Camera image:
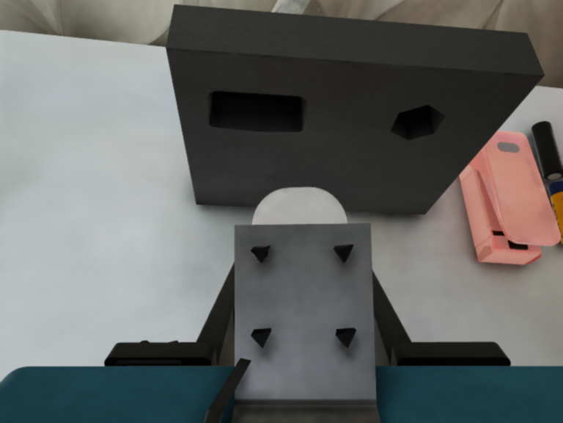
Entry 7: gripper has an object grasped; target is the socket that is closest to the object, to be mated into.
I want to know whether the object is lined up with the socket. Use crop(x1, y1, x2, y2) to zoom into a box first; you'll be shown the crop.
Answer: crop(180, 20, 470, 310)
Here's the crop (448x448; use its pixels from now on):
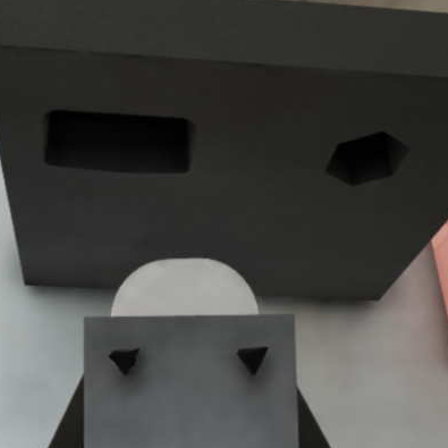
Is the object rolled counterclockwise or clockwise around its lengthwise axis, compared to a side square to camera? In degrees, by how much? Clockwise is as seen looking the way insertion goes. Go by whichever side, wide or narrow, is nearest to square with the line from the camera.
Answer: Counterclockwise, 2°
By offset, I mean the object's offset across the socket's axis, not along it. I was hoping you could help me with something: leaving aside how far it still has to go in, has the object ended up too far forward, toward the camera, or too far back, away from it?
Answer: back
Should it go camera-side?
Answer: Yes.
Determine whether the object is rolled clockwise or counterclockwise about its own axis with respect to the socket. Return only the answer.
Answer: Counterclockwise
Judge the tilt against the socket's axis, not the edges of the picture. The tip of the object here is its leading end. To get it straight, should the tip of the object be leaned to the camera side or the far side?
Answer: Lean it 15° to the far side.
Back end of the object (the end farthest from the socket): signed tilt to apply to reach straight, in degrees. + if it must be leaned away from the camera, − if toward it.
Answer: -15°
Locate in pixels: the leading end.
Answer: (183, 264)
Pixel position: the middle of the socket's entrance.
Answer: (118, 145)
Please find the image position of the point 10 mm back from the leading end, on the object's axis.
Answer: (184, 297)
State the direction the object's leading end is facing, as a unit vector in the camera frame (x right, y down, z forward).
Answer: [-0.01, -0.98, 0.22]
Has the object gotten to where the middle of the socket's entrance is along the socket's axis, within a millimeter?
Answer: No
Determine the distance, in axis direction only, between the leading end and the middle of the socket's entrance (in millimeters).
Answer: 33 mm
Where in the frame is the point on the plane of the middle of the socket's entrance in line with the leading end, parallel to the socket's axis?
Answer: (181, 175)
